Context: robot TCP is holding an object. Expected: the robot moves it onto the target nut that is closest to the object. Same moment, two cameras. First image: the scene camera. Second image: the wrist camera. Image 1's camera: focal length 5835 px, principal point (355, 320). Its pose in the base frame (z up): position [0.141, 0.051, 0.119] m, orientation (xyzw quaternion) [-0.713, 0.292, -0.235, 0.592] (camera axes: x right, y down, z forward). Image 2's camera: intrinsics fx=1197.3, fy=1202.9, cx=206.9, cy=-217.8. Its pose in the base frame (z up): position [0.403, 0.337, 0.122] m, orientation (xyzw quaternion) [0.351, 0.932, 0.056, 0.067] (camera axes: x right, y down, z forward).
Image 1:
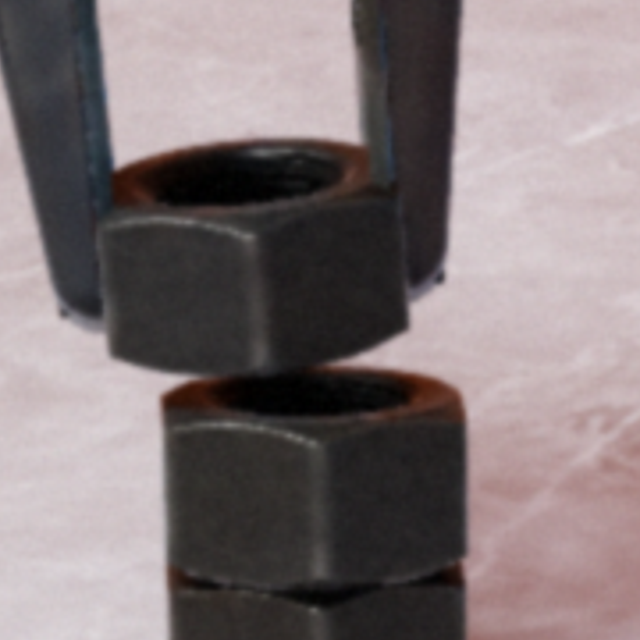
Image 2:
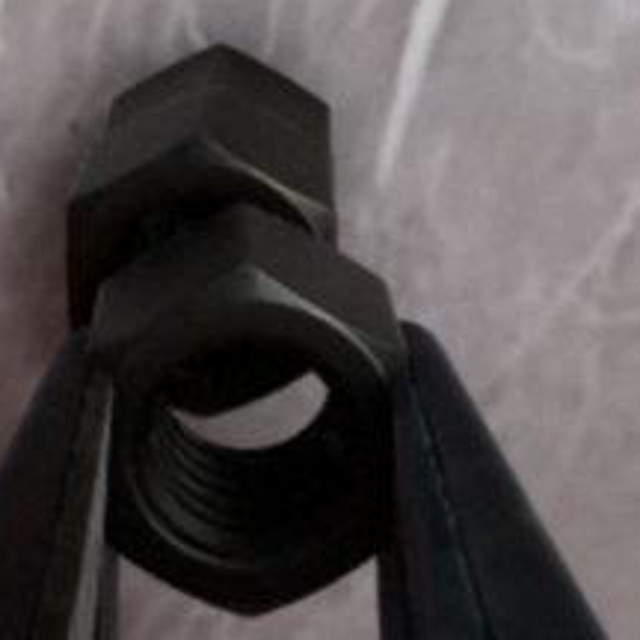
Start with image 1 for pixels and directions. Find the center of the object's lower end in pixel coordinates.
(257, 334)
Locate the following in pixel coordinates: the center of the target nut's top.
(311, 393)
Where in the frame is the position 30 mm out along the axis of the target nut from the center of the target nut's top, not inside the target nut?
(307, 12)
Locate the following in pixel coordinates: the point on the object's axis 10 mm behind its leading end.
(246, 211)
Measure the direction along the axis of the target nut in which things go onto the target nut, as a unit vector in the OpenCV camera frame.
[0.01, 0.98, 0.19]
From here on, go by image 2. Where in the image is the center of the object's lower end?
(244, 356)
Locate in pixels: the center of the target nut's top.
(199, 286)
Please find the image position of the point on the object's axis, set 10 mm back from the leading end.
(247, 428)
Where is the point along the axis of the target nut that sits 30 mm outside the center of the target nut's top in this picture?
(154, 564)
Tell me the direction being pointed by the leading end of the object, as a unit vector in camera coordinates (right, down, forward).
[0.01, -0.06, 1.00]
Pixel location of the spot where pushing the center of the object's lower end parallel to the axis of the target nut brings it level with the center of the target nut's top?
(247, 326)
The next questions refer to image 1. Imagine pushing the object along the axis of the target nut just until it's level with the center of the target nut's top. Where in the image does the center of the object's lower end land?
(257, 386)
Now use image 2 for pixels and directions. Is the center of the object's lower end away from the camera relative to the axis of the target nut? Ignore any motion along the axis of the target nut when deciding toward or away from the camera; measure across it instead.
yes
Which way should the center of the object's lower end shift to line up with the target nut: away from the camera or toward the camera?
toward
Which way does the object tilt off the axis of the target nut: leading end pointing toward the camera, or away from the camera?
away
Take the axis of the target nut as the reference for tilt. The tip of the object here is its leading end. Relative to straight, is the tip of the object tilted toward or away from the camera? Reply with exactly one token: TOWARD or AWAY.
AWAY
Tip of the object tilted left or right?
Left
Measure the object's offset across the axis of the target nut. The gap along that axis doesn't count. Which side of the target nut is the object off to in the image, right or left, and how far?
Right, 4.5 mm
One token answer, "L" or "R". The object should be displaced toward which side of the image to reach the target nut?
L
